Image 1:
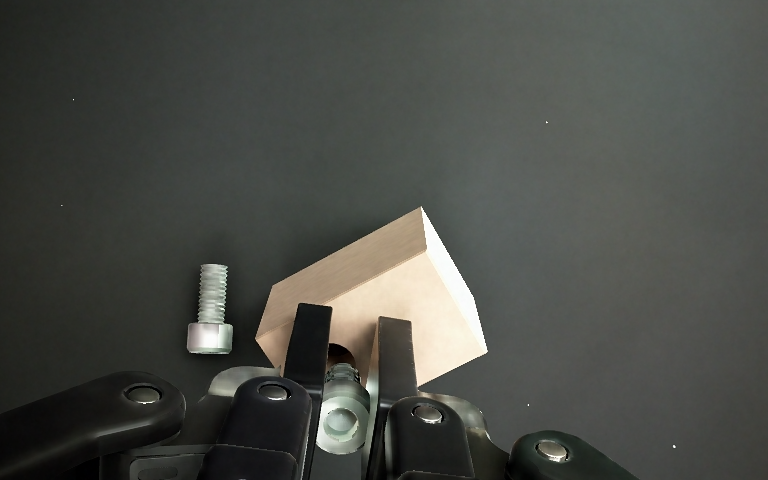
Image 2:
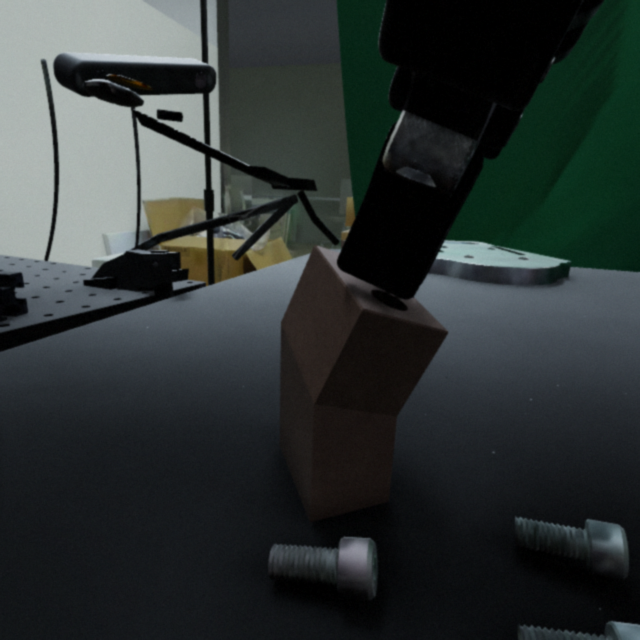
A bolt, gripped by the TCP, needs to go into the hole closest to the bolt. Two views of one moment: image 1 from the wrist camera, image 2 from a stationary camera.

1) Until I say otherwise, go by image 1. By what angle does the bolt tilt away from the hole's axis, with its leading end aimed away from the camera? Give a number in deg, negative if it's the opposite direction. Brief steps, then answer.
Leading end at [342, 380]
20 mm back along its center line: [341, 415]
If it were straight, that would be at [337, 432]
The difference has a component of 16.5 px closer to the camera
At about 4.52 px/mm, that's 16.5 / 4.52 = 3.7 mm
Its tail end leans asin(3.7 / 20) = 11° that way, so its leading end points farther from the camera
Final answer: 11
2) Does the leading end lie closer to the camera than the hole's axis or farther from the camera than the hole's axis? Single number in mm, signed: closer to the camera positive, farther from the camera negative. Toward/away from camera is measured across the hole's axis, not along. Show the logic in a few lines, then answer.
Image 1: leading end at [342, 380], hole at [330, 365]
Image 2: leading end at [400, 293], hole at [389, 300]
Let g be the gap along the axis, d the offset away from image 1's camera, and s the offset to the right in image 1
s ≈ 3.0 mm
In image 1 it looks 2.7 mm out along the axis: 0.48 g + 0.88 d - 0.02 s = 2.7
In image 2 it looks 3.0 mm out along the axis: 0.96 g + 0.28 s = 3.0
Solving: g = 2.3 mm, d = 1.9 mm
Final answer: -1.9
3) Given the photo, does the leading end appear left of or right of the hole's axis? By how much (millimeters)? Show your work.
Leading end at [342, 380], hole at [330, 365]
Gap along the axis ≈ 2.3 mm
Pushed straight in, it lands at [343, 374]
Its miss has a component of 13.6 px right
Scale that way ≈ 4.6 px/mm
Offset = 13.6 / 4.6 = 3.0 mm
Final answer: right, 3.0 mm
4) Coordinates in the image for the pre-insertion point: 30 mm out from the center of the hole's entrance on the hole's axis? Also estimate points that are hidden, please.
[320, 445]
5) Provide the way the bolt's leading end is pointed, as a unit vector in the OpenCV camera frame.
[-0.04, -0.16, 0.99]
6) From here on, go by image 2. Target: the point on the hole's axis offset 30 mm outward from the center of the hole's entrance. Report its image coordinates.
[445, 195]
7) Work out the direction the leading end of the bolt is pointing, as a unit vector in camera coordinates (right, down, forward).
[-0.23, 0.91, 0.33]
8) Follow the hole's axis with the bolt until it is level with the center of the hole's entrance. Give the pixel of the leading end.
[396, 300]
